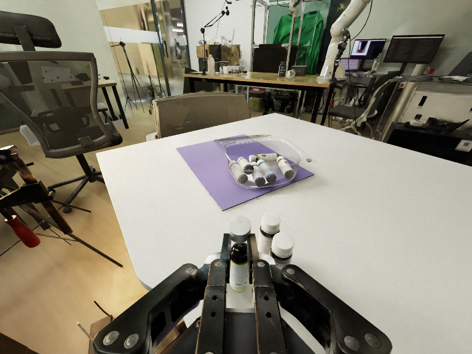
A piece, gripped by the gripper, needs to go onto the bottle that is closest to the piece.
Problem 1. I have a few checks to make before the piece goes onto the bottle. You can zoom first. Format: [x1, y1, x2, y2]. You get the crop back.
[190, 190, 290, 290]
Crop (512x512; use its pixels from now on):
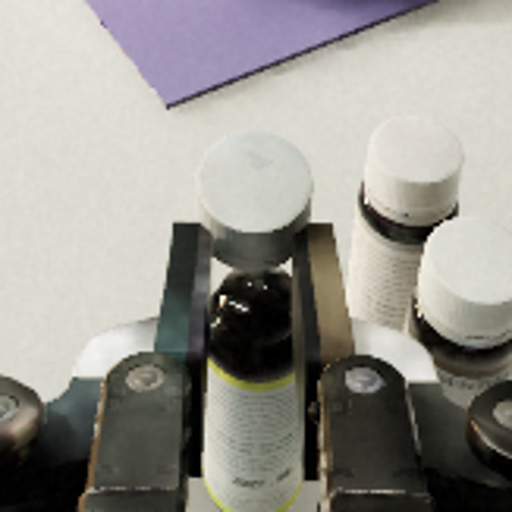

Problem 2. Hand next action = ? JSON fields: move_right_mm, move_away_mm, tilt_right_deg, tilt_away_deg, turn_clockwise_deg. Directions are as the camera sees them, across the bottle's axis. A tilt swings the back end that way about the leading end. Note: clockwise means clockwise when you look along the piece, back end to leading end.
{"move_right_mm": 1.7, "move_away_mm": -0.7, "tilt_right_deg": -1, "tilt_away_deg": 11, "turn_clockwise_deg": 0}
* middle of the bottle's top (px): x=258, y=295
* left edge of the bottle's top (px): x=218, y=293
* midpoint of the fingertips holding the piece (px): x=252, y=269
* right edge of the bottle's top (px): x=299, y=296
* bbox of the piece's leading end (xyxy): [195, 168, 309, 272]
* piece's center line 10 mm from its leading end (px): x=253, y=189
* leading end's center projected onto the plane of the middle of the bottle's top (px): x=250, y=291
